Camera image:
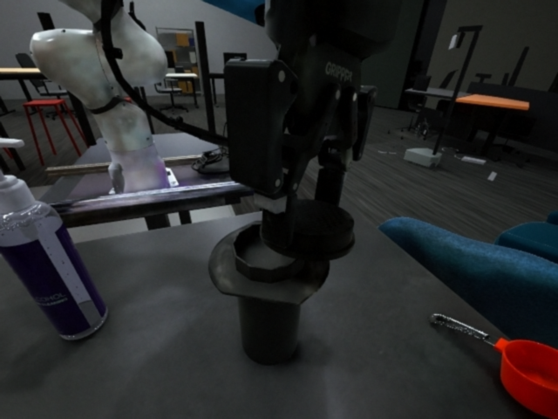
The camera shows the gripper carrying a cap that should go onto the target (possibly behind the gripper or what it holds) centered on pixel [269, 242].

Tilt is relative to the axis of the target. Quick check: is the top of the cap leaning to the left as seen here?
No.
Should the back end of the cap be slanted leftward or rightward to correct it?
It should be slanted leftward.
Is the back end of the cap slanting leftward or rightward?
It slants rightward.
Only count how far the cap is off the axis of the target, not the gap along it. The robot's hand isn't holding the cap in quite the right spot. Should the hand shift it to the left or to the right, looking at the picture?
It should shift it to the left.
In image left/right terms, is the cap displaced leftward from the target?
No
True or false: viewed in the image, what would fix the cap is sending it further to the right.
False
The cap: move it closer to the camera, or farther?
Farther
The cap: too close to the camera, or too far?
Too close
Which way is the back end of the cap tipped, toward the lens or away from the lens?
Away from the lens
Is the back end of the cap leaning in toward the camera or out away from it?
away
